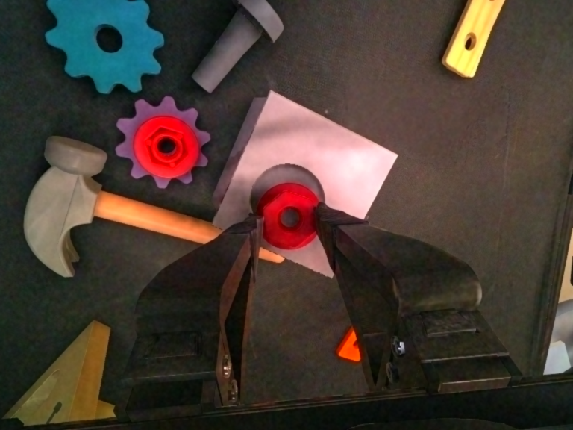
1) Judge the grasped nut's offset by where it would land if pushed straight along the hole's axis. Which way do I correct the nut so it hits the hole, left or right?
left
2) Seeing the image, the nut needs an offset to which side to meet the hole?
The left
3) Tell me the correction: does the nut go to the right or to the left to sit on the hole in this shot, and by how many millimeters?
To the left, 1 millimeter
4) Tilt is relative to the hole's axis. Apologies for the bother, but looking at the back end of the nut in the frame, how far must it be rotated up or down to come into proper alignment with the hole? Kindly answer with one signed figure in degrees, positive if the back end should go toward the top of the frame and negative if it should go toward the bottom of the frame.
-6°
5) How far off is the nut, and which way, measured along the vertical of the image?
7 mm toward the bottom
